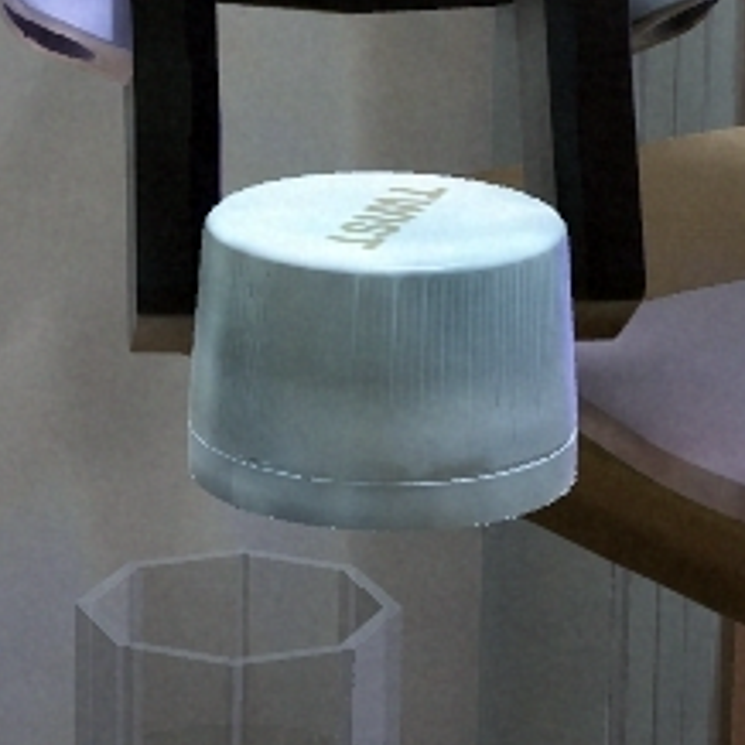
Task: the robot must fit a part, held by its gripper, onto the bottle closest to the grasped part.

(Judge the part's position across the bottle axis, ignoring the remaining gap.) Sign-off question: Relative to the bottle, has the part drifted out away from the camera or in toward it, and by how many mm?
Out away from the camera, 6.5 mm
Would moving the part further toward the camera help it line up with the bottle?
Yes
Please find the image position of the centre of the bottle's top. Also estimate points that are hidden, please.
(240, 604)
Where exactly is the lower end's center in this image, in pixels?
(382, 466)
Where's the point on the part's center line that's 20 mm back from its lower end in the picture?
(387, 235)
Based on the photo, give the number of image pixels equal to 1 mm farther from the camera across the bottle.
4.4
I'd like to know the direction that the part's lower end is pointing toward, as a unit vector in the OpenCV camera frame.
[-0.02, 0.97, 0.26]
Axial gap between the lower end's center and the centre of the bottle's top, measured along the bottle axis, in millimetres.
9.9 mm
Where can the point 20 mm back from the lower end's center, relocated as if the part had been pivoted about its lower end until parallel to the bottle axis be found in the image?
(386, 235)
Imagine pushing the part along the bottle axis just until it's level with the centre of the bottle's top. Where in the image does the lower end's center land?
(380, 578)
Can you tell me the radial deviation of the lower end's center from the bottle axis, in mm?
13.3 mm
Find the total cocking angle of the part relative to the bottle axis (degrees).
0 degrees
